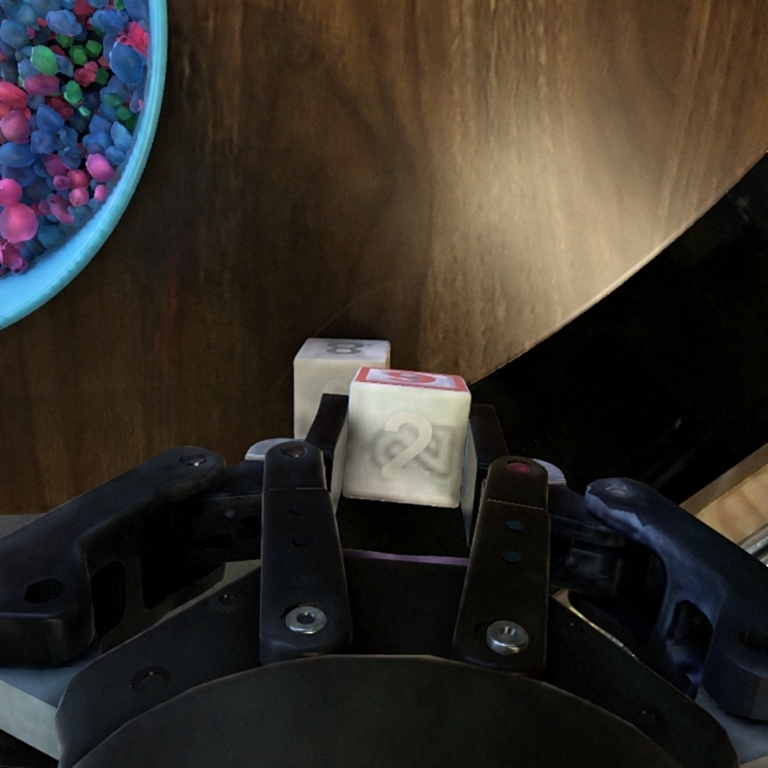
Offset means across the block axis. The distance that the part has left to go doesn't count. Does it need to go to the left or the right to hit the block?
left
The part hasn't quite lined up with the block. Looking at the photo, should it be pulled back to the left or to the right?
It should be pulled back to the left.
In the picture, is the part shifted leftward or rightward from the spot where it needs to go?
It's shifted rightward.
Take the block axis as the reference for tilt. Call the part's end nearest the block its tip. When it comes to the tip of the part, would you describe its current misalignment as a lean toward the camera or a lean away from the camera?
Away
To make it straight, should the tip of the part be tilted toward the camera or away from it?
The tip should be tilted 8° toward the camera.
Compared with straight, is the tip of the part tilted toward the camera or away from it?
The tip is tilted 8° away from the camera.
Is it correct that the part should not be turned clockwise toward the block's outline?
Yes
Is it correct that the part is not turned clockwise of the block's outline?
No
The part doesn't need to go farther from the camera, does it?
Yes, it does.
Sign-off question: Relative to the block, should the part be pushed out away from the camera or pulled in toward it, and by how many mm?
Out away from the camera, 7 mm
